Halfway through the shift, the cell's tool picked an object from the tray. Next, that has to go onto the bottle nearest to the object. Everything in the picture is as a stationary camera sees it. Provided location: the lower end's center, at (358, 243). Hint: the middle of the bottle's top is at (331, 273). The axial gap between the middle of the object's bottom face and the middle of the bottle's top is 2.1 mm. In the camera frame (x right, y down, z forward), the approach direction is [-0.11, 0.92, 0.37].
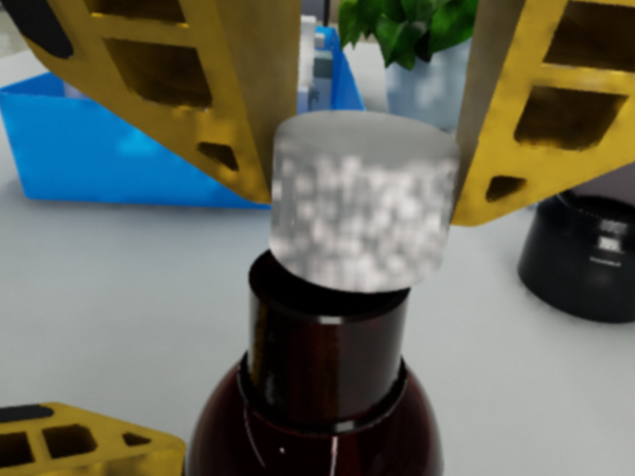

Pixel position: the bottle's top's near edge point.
(325, 324)
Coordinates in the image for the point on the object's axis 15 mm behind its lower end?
(367, 161)
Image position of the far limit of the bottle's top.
(336, 236)
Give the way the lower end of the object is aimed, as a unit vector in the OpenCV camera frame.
[-0.12, 0.92, 0.38]
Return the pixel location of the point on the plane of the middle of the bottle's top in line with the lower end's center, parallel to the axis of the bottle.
(357, 253)
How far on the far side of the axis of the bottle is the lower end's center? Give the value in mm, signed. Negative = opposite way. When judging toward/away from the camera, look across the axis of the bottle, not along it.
+7.1
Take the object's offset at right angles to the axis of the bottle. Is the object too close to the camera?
No.
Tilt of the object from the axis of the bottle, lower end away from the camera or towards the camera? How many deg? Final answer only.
1° away
